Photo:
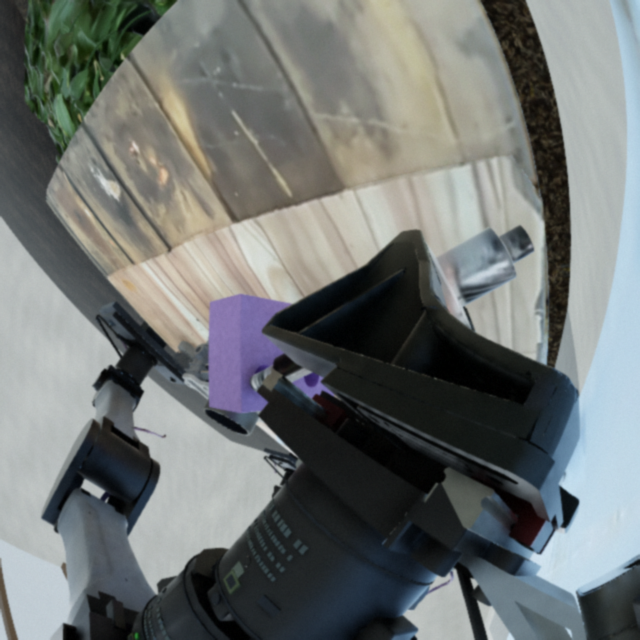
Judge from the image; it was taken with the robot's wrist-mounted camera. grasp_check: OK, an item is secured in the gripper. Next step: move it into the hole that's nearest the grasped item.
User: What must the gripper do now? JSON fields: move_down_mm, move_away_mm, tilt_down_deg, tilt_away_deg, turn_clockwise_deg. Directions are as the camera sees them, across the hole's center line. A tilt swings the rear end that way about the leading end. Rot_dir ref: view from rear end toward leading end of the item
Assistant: {"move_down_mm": -3.9, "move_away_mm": 9.7, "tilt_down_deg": 22, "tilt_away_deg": -5, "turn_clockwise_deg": 0}

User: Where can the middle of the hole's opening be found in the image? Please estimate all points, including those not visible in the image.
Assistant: (264, 378)

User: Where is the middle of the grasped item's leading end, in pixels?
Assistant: (256, 383)

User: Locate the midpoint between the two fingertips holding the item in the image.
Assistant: (449, 271)

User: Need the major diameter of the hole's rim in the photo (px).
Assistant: 27 px

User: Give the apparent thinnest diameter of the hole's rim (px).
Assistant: 20 px

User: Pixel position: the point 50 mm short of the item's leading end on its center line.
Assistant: (319, 351)

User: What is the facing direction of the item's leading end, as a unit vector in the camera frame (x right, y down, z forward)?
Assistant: [-0.78, 0.45, 0.43]

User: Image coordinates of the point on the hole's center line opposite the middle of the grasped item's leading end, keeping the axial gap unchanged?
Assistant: (267, 378)

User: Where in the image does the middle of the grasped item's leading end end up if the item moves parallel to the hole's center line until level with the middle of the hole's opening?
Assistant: (253, 383)
